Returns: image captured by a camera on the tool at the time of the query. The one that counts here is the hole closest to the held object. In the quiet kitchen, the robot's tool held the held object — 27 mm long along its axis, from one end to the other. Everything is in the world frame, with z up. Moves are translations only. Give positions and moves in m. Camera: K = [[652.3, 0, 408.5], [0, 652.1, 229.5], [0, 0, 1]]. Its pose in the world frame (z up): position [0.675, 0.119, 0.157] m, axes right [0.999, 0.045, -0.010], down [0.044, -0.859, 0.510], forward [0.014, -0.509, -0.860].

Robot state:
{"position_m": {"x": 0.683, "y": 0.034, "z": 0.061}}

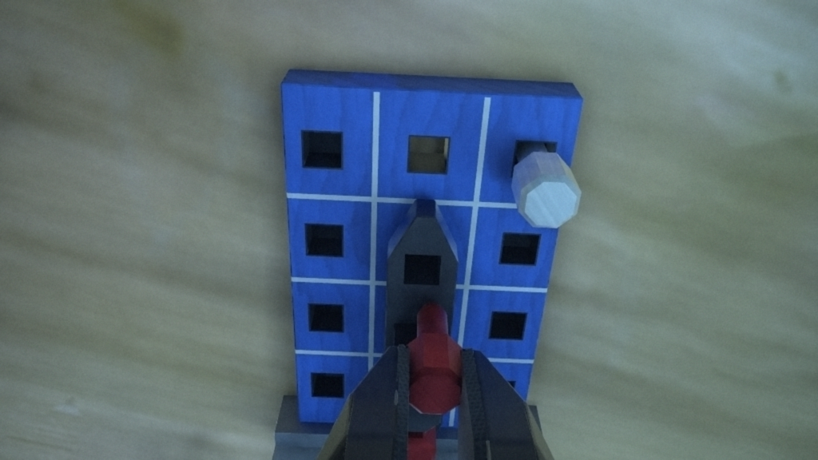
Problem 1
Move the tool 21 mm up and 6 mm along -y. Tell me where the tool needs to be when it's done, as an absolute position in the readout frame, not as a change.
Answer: {"x": 0.683, "y": 0.028, "z": 0.082}
